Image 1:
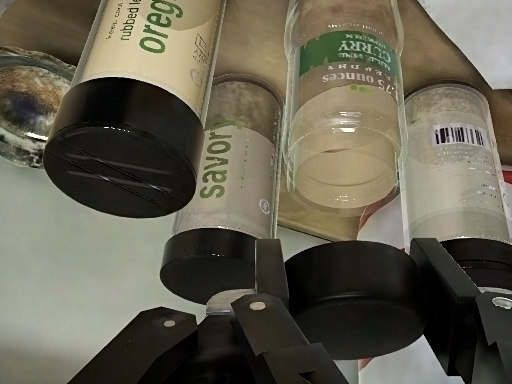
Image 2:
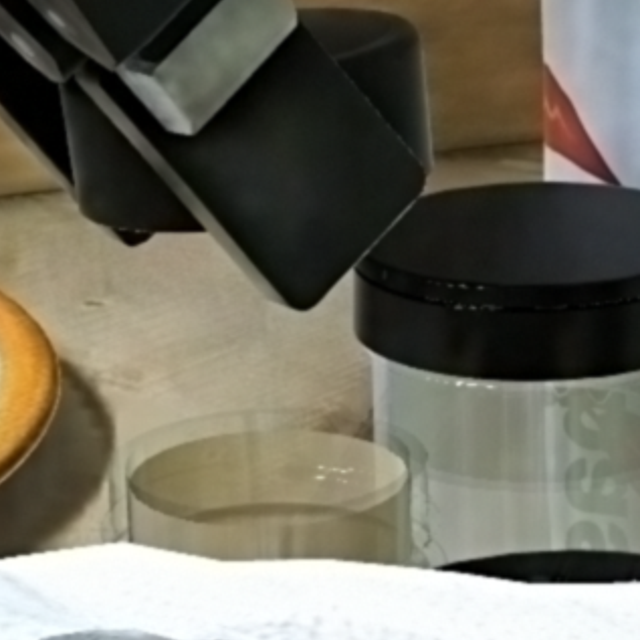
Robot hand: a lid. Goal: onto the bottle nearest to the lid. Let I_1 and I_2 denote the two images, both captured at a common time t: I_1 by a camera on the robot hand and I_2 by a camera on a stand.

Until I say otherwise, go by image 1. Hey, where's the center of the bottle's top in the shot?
(344, 185)
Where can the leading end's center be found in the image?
(345, 278)
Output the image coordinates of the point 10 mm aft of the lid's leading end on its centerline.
(349, 310)
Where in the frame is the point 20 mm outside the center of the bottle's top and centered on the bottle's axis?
(345, 239)
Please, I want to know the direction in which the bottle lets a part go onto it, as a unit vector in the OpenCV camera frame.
[0.08, -0.82, 0.57]
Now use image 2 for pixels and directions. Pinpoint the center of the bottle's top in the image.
(267, 460)
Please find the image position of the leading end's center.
(256, 187)
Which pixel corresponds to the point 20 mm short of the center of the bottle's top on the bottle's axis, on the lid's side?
(261, 296)
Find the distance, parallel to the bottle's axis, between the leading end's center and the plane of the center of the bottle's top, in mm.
33.1 mm
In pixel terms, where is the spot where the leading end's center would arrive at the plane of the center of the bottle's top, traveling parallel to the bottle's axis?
(266, 460)
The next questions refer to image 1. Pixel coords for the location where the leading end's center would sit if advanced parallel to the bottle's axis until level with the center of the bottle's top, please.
(344, 185)
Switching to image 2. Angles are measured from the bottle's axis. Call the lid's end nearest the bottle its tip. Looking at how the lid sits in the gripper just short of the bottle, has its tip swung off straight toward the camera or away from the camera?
Its tip has swung 3.0° toward the camera.
